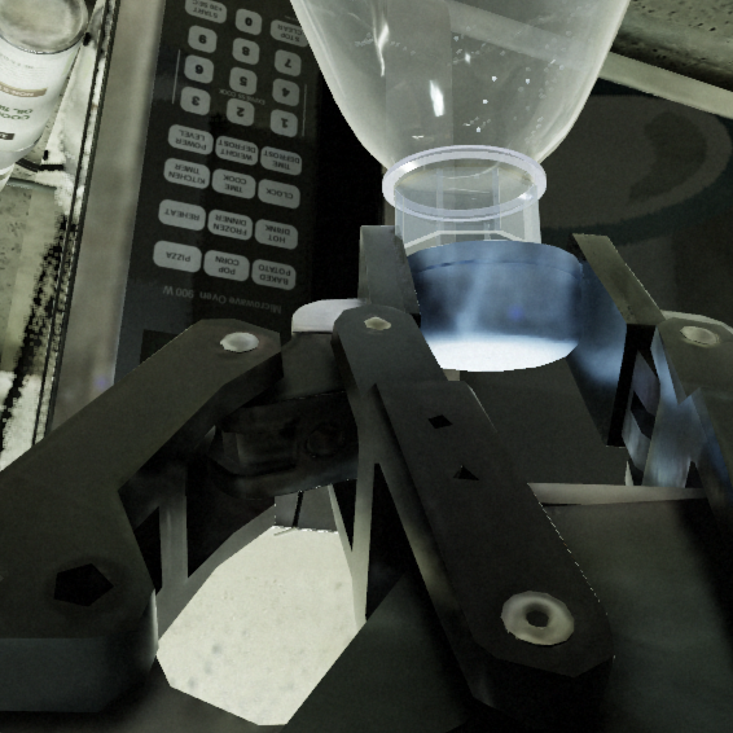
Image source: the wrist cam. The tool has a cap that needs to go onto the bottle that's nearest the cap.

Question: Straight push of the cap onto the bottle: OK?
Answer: No. Swing the cap's rear end 3.5° towards the camera, pivoting on its leading end. Shift the cap 3.3 mm left. Then guide it straight on.
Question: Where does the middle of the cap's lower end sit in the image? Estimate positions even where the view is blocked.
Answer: (485, 267)
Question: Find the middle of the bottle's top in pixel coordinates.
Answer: (466, 259)
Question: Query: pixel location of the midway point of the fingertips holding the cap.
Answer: (476, 278)
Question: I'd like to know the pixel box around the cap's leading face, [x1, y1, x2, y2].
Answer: [395, 237, 578, 292]
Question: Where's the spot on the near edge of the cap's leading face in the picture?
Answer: (485, 237)
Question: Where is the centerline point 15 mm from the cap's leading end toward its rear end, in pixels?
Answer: (488, 350)
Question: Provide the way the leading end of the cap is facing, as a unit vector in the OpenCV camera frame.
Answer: [0.02, -0.93, 0.36]
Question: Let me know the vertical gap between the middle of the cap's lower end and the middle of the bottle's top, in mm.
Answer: 1.6 mm
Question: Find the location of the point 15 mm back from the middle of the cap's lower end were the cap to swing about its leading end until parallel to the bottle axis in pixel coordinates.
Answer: (488, 349)
